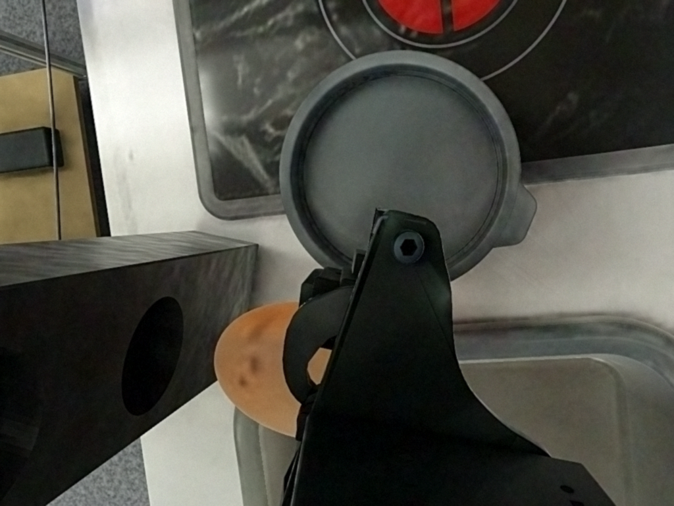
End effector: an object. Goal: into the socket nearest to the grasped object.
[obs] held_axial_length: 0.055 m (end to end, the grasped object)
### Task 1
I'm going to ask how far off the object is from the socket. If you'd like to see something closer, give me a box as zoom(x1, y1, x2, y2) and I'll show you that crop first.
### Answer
zoom(40, 156, 390, 506)
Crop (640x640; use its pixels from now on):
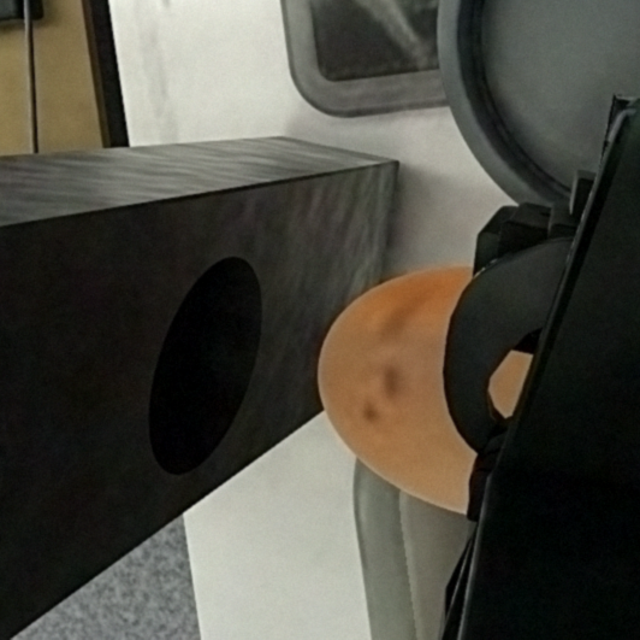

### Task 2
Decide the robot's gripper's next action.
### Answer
Swing the object's rear end 13° toward the viewer, pivoting on its leading end. Move the object 6 mm toward the bottom of the picture. Then slide it straight in.

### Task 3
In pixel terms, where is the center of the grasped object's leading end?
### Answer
(321, 352)

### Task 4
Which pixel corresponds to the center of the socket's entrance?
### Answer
(210, 364)

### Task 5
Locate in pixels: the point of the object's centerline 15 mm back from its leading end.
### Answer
(418, 374)

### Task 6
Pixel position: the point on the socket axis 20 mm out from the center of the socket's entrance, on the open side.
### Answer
(332, 395)

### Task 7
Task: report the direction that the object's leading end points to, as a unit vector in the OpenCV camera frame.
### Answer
[-0.97, -0.22, -0.04]

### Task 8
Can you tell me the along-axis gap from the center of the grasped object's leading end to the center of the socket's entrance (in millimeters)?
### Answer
17

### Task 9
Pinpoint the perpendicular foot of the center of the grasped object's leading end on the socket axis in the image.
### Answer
(310, 390)

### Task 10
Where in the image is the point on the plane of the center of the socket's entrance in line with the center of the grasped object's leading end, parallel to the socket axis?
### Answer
(221, 327)
